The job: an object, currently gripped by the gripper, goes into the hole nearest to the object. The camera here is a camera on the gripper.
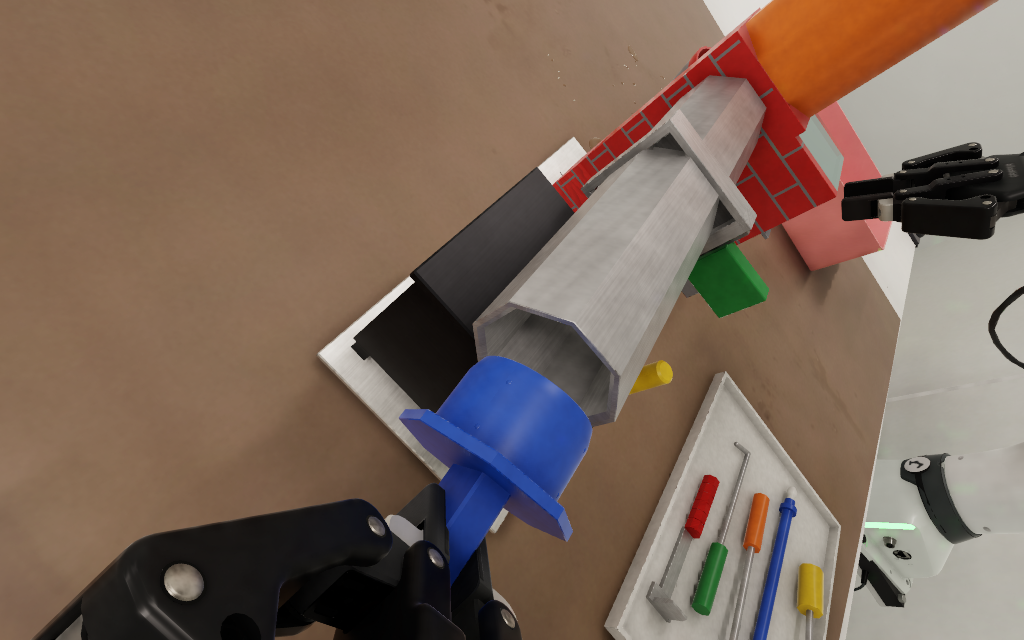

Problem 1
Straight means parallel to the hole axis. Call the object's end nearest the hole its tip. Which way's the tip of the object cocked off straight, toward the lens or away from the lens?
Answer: Toward
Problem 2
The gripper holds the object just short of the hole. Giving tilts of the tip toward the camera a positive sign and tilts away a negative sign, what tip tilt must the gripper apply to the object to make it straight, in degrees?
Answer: -16°
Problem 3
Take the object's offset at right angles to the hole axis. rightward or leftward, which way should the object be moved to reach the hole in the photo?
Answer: leftward
